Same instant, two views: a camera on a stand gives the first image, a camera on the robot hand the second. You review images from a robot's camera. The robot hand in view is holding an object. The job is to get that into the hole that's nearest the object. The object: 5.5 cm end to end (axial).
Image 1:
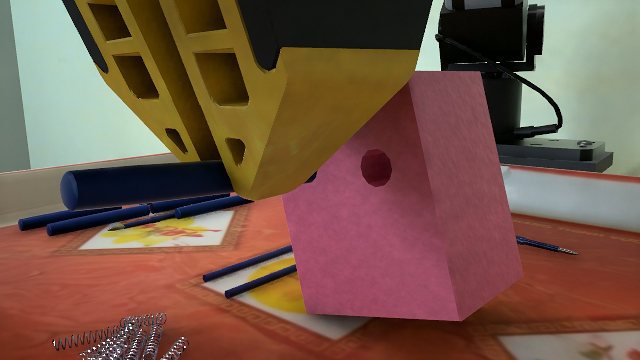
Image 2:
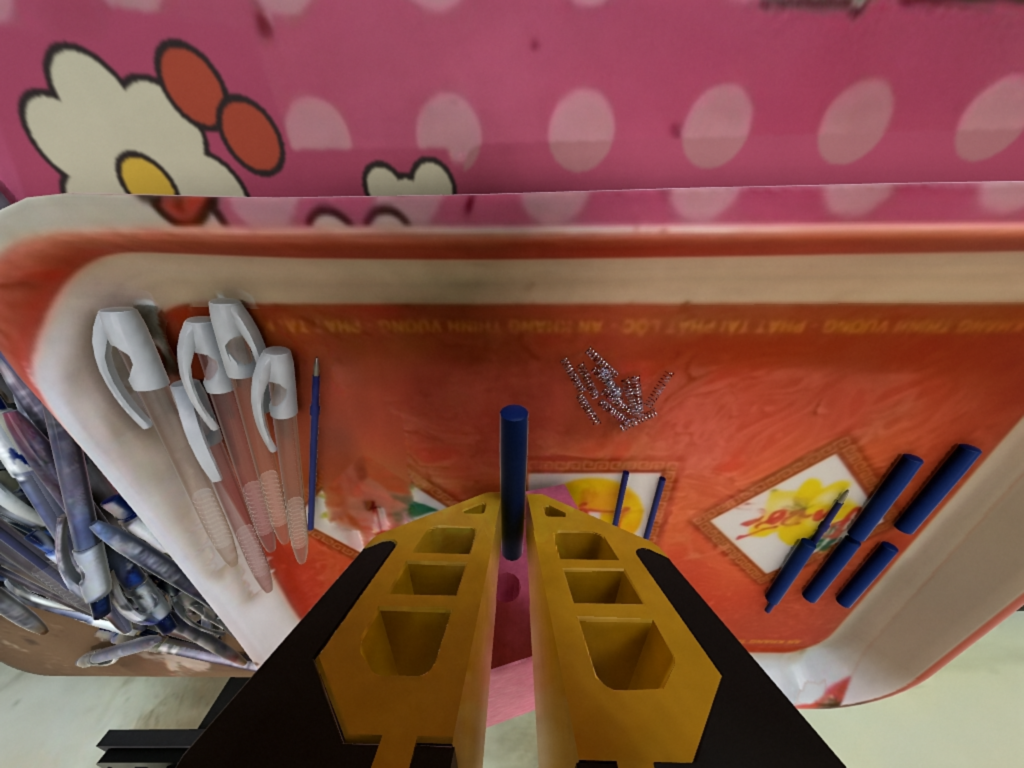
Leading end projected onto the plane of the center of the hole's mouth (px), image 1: [370, 157]
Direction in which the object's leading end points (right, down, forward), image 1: [0.68, -0.08, 0.73]
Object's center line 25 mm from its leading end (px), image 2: [512, 498]
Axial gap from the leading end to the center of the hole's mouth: 24.2 mm
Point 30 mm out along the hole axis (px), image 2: [506, 531]
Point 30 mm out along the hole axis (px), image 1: [296, 185]
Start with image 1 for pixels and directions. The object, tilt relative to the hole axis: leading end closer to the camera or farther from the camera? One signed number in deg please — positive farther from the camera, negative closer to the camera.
1
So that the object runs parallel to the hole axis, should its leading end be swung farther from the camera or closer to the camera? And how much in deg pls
1 degree closer
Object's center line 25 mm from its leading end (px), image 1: [221, 176]
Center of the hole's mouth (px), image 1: [375, 167]
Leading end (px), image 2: [512, 551]
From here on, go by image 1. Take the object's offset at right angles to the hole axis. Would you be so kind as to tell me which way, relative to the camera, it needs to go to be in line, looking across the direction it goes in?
Toward the camera
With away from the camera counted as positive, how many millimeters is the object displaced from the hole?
1.1 mm
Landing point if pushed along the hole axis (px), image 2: [511, 595]
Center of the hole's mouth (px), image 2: [506, 586]
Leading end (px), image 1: [308, 168]
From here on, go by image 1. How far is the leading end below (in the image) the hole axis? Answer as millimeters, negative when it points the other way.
-3.2
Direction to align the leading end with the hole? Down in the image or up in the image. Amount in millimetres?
3.2 mm down
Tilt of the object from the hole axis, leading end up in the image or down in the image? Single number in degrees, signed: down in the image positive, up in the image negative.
4
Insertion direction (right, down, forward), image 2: [-0.01, 0.89, 0.45]
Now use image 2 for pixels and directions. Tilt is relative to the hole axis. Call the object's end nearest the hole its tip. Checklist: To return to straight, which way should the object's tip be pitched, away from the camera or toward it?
The tip should be pitched 4° toward the camera.
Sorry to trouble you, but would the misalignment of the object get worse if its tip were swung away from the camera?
Yes
